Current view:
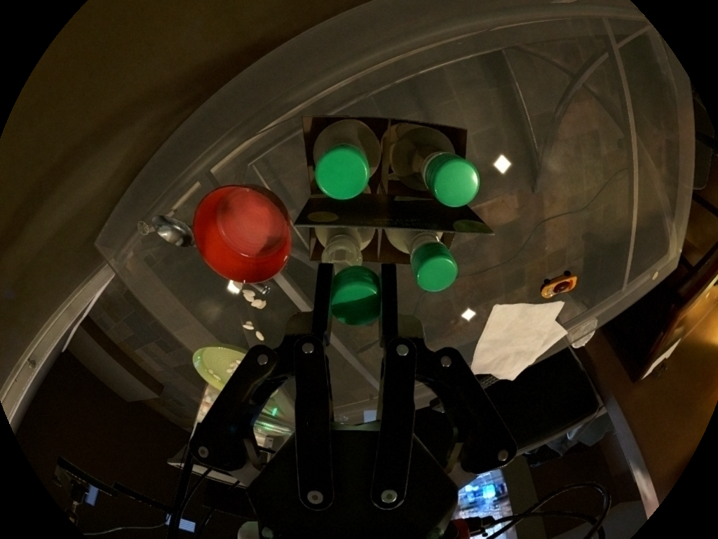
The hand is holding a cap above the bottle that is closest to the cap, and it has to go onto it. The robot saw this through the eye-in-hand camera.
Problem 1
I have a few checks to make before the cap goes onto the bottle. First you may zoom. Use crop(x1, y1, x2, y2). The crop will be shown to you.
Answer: crop(320, 220, 420, 320)
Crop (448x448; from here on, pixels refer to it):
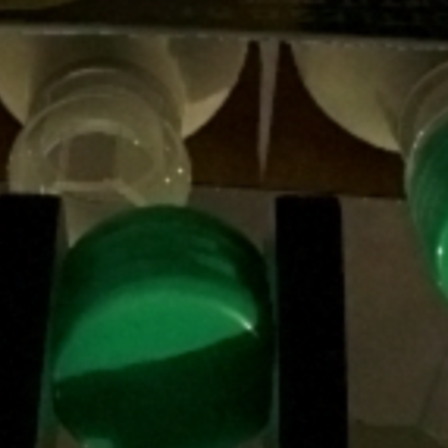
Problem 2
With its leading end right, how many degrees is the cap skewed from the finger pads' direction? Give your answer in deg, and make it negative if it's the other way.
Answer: -0.4
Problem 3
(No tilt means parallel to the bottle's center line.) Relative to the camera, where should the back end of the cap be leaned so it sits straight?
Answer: Away from the camera
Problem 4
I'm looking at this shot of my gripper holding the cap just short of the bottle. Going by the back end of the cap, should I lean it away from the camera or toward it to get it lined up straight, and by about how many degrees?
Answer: Away from the camera, 5.2°
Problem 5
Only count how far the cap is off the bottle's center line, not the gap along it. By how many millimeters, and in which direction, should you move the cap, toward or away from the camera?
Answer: 2.2 mm away from the camera
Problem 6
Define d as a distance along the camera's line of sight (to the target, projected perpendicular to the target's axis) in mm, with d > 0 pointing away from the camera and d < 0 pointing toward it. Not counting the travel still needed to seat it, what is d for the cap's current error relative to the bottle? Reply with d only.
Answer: -2.2
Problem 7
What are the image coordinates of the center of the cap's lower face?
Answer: (163, 298)
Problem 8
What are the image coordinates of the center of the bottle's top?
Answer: (93, 244)
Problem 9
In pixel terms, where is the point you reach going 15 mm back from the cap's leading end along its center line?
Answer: (163, 372)
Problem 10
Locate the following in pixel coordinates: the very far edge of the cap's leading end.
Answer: (158, 387)
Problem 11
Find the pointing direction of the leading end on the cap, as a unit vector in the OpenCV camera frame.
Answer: [-0.01, -0.47, 0.88]
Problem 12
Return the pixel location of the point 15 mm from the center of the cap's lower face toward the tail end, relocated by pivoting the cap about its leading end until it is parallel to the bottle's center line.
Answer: (164, 383)
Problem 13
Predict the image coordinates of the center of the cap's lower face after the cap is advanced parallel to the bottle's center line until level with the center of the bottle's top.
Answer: (163, 233)
